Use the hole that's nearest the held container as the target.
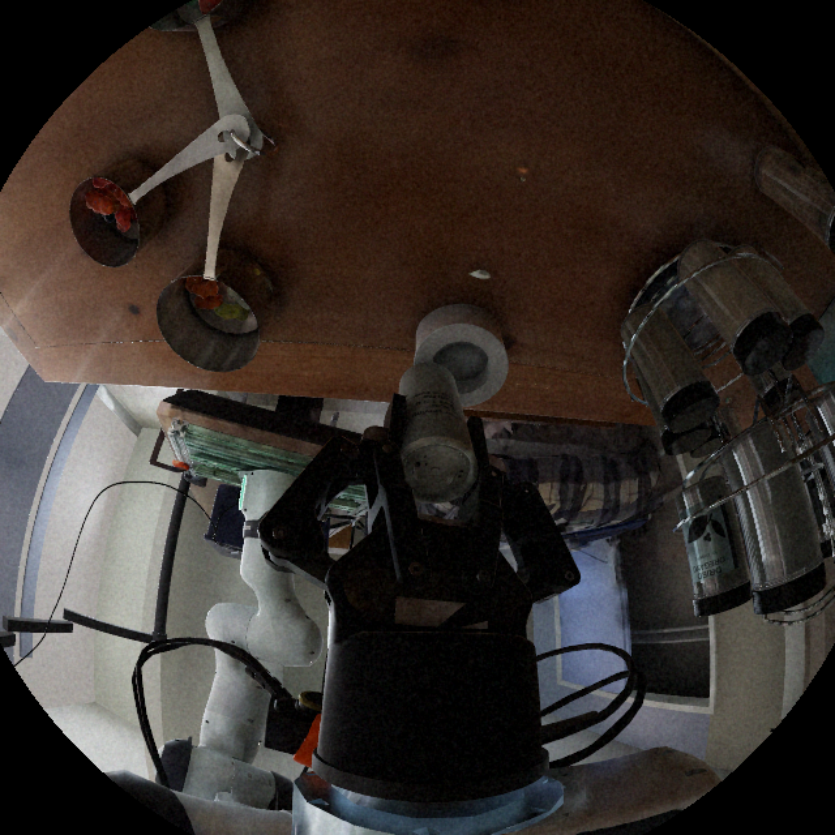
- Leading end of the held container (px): (427, 387)
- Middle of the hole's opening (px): (461, 368)
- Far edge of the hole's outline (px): (459, 393)
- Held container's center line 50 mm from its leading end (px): (431, 424)
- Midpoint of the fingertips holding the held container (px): (433, 415)
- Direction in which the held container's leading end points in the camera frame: [-0.02, -0.52, 0.85]
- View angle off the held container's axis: 26°
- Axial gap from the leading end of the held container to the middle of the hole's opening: 4.6 mm
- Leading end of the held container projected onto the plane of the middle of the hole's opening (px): (427, 383)
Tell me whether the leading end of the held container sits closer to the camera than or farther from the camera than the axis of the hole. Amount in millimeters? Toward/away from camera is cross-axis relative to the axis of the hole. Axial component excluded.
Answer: Farther, 14.1 mm
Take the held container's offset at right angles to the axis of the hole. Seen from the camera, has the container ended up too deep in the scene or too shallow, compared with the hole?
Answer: Too deep
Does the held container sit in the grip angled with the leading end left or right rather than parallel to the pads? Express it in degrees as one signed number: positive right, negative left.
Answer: 1
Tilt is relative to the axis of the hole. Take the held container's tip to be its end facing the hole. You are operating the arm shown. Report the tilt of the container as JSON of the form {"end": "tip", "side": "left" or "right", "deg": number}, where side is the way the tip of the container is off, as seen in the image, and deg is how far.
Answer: {"end": "tip", "side": "left", "deg": 6}
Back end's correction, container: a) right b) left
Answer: b
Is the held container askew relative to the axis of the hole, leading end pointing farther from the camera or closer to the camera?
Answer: Farther
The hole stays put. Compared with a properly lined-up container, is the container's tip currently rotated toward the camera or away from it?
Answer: The tip is rotated 7° away from the camera.
